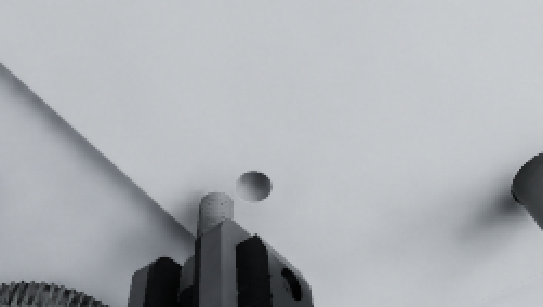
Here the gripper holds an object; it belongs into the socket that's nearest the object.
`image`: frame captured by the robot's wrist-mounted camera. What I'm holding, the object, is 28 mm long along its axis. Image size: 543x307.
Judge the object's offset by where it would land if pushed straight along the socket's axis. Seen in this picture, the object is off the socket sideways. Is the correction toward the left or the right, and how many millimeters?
Toward the right, 8.8 mm

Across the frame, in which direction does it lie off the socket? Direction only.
left

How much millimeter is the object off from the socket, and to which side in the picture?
8.8 mm to the left

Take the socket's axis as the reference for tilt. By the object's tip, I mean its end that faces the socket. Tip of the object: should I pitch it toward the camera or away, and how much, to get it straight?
Away, 9°
